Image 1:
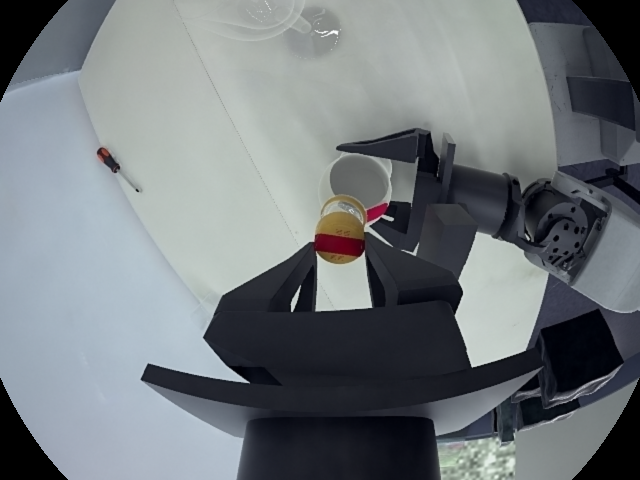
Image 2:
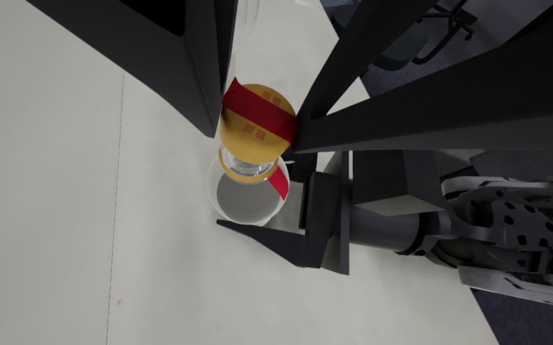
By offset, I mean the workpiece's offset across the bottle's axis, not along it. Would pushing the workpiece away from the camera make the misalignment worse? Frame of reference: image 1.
No
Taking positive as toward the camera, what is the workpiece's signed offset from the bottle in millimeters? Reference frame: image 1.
+1 mm
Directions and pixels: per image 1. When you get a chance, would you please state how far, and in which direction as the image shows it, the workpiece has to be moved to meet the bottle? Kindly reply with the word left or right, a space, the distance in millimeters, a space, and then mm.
left 2 mm
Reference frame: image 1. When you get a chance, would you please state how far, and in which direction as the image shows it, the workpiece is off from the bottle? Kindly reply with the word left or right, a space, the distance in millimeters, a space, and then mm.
right 2 mm
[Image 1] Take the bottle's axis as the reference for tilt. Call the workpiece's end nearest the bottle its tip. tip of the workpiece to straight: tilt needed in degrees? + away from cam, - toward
-4°
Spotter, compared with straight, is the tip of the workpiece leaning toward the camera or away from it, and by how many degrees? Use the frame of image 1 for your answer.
Away from the camera, 4°
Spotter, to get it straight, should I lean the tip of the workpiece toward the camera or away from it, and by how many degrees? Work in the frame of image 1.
Toward the camera, 4°
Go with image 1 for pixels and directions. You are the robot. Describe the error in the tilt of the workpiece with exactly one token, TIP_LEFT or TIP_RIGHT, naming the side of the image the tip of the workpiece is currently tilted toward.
TIP_LEFT
